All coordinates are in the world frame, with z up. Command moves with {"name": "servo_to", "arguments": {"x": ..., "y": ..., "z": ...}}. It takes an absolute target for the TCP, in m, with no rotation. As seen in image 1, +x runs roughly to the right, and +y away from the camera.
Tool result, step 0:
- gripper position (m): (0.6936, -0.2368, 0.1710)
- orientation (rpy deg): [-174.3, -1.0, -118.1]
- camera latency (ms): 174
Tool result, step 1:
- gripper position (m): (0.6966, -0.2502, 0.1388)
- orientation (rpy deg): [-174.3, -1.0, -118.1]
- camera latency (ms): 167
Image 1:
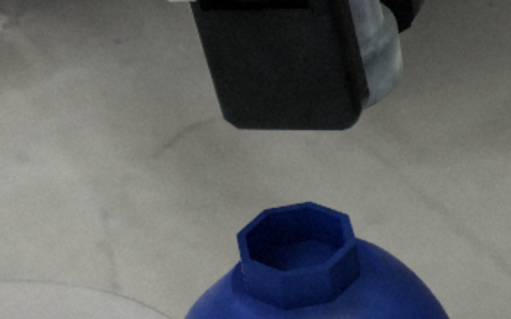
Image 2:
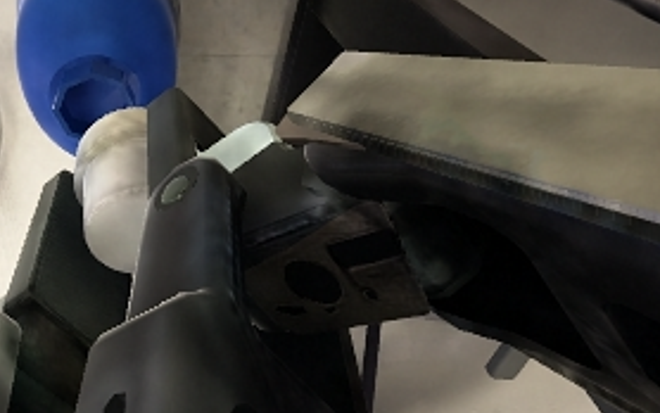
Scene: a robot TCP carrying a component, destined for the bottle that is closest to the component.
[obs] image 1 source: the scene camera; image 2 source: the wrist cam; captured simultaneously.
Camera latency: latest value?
167 ms
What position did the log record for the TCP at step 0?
(0.6936, -0.2368, 0.1710)
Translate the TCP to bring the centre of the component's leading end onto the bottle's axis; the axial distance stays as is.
{"name": "servo_to", "arguments": {"x": 0.6882, "y": -0.2555, "z": 0.1388}}
